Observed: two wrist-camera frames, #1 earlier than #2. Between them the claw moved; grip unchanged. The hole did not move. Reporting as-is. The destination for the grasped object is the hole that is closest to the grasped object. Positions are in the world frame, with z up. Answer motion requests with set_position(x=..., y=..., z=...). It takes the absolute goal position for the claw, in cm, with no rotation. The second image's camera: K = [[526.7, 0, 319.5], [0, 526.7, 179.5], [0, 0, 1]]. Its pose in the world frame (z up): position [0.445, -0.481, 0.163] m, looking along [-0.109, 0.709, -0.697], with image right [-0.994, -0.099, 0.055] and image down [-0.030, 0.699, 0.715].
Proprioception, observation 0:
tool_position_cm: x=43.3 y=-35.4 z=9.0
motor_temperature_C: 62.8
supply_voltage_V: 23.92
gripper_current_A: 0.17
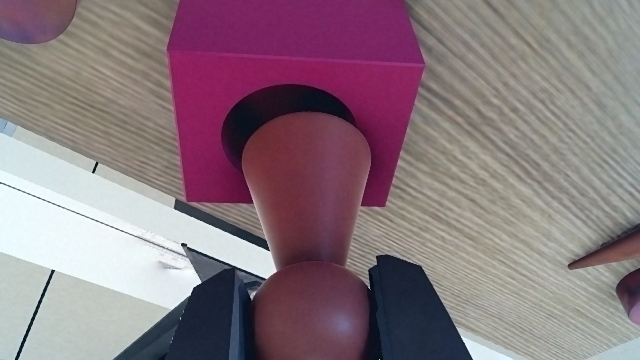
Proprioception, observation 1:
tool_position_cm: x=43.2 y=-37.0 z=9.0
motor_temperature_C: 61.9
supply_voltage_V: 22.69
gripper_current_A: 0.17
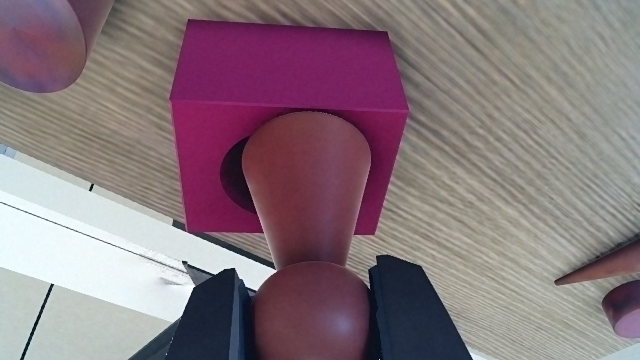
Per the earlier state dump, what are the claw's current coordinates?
x=43.2 y=-37.0 z=9.0
